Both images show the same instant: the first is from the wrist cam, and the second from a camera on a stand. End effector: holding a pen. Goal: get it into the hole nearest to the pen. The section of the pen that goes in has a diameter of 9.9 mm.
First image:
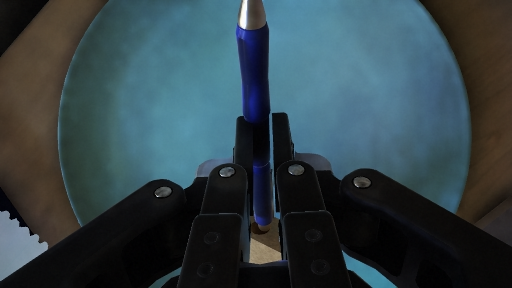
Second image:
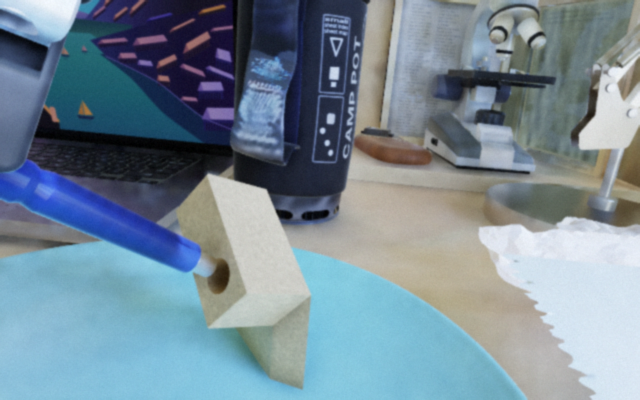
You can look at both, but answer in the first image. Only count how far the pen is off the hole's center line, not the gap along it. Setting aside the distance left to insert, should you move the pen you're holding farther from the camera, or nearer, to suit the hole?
Farther

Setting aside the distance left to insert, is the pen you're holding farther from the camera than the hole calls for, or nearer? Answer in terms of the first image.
Nearer

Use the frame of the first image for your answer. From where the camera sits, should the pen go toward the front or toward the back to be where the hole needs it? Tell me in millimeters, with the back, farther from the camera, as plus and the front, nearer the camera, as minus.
+1.9 mm

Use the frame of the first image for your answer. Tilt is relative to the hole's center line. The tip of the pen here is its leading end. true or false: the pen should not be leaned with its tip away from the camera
true

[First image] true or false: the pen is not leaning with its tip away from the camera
false

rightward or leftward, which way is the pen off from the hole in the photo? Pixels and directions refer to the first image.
rightward

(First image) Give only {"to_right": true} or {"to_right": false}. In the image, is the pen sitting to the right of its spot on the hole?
{"to_right": true}

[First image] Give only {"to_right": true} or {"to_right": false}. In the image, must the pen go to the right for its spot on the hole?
{"to_right": false}
